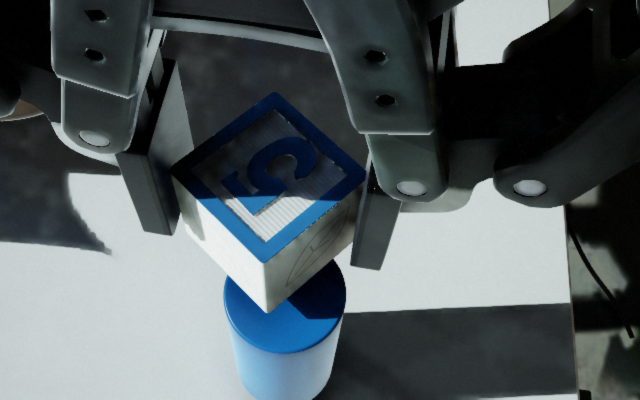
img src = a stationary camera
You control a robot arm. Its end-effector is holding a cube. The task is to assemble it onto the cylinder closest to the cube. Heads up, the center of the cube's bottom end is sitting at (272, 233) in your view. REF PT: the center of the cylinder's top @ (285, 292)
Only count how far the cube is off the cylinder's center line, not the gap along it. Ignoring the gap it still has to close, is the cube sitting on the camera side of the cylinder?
No
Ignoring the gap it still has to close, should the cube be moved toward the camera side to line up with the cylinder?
Yes
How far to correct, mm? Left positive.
-3.1 mm
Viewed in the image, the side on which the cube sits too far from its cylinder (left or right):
Left
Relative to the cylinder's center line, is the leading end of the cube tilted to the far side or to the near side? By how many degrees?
Near side, 1°
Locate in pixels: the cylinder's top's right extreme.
(347, 292)
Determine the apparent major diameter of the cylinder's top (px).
125 px
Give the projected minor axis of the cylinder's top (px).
116 px
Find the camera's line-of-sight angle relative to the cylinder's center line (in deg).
20°
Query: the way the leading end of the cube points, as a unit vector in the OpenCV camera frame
[-0.04, 0.47, 0.88]
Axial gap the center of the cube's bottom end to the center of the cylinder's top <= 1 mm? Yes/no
No
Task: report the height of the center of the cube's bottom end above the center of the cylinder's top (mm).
5.3 mm
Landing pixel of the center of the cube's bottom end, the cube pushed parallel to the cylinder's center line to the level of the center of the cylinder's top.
(272, 242)
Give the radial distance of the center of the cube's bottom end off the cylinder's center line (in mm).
13.3 mm
